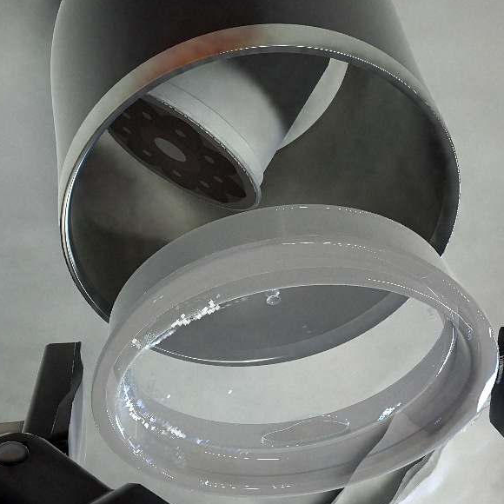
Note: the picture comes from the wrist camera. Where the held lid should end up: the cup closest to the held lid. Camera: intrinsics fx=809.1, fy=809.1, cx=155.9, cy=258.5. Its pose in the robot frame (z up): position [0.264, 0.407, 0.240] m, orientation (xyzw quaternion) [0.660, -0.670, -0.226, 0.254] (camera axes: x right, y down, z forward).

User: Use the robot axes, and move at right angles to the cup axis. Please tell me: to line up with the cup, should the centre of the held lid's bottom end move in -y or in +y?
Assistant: +y

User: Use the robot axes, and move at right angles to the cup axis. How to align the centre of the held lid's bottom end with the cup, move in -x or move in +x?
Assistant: +x

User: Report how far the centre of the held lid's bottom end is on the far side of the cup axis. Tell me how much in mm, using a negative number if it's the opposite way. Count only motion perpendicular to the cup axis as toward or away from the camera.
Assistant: +22.9

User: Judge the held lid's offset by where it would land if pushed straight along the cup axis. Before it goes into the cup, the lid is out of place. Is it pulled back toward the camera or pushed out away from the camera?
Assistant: Pushed out

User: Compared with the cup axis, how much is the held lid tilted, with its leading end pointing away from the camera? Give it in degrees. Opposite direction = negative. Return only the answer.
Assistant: -6

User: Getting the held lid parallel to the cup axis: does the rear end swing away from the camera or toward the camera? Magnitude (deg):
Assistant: Toward, 6°

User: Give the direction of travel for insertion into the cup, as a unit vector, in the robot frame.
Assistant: [0.00, 0.00, -1.00]

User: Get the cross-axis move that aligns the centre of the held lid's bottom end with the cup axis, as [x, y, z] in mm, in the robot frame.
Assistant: [22.3, 5.5, 0.0]

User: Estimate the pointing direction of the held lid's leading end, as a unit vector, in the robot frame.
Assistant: [0.10, 0.00, -0.99]

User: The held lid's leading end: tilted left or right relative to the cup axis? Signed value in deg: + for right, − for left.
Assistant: +1

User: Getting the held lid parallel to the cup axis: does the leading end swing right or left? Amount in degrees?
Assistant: Left, 1°

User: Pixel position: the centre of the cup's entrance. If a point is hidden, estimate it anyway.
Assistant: (259, 230)

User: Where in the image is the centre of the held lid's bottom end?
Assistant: (280, 331)

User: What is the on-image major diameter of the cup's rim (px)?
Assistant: 385 px

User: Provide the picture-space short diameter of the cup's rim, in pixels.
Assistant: 300 px

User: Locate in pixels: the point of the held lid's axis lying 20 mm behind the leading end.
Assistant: (296, 412)

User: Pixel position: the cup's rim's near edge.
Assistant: (220, 59)

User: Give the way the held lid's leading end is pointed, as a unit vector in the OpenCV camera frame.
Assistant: [-0.04, -0.71, 0.70]

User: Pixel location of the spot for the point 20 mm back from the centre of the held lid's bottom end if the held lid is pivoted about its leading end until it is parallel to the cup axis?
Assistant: (297, 406)

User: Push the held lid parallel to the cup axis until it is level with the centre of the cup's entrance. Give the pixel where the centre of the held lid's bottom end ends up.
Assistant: (276, 312)
